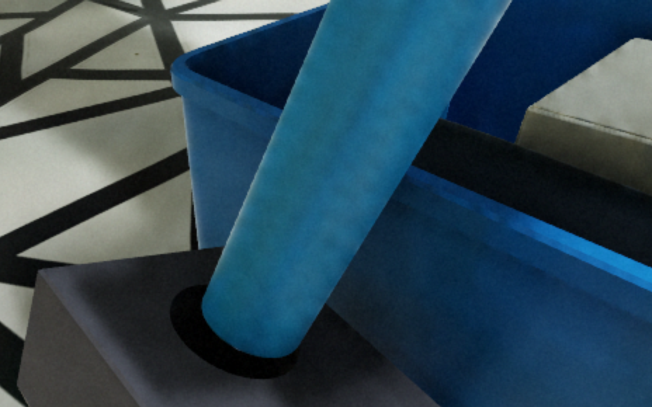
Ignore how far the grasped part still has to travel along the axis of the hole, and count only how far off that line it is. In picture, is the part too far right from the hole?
Yes

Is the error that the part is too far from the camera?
Yes
